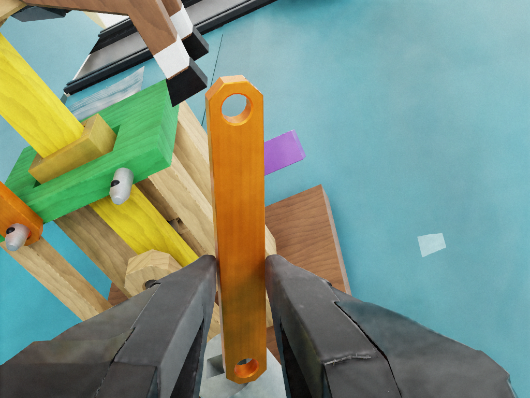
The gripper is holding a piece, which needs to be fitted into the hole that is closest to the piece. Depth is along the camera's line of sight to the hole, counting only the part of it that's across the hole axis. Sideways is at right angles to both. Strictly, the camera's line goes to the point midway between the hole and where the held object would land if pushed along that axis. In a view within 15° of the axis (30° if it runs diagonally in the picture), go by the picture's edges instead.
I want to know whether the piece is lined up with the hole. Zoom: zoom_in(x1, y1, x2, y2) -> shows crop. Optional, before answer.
zoom_in(90, 148, 340, 398)
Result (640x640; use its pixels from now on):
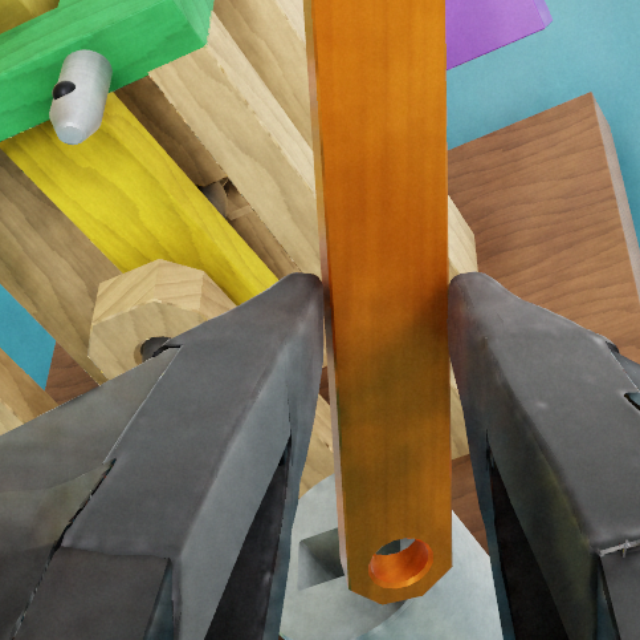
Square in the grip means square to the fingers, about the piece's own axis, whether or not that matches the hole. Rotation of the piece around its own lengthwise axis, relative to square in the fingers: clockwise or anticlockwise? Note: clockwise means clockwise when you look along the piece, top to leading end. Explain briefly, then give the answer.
Across its leading end, its midline runs from (365, 592) to (428, 578)
Square in the fingers, that would run from (364, 585) to (430, 584)
So it's rolled about 14° anticlockwise
So: anticlockwise
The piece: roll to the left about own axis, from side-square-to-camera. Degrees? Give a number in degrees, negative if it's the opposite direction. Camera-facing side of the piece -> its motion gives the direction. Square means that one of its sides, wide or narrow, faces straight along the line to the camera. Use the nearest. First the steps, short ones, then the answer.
Across its leading end, its midline runs from (365, 592) to (428, 578)
Square to the camera, that would run from (364, 587) to (429, 583)
So it's rolled about 12° to the right
So: -12
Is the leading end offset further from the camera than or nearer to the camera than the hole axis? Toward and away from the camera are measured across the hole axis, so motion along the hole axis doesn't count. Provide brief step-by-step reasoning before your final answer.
Leading end at (397, 585), hole at (348, 548)
Gap along the axis ≈ 3.6 mm
Pushed straight in, it lands at (409, 598)
Its miss has a component of 78.5 px nearer to the camera
Scale that way ≈ 5.38 px/mm
Offset = 78.5 / 5.38 = 14.6 mm
So: nearer
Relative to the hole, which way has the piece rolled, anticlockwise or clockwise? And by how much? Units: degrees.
anticlockwise, 15°
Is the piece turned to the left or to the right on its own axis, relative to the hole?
right
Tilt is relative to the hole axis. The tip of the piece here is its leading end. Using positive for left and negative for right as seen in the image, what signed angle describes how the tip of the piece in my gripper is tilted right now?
26°
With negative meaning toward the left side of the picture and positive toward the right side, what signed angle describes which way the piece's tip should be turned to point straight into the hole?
+26°
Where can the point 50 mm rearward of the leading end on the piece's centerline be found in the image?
(384, 277)
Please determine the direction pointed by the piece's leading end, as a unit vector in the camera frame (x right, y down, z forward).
[0.01, 0.87, 0.49]
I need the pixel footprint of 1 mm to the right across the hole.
7.2
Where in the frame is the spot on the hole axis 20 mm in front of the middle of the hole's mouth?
(278, 471)
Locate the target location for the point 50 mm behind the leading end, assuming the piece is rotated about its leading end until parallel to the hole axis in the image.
(197, 361)
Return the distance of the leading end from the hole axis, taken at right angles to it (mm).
14.7 mm
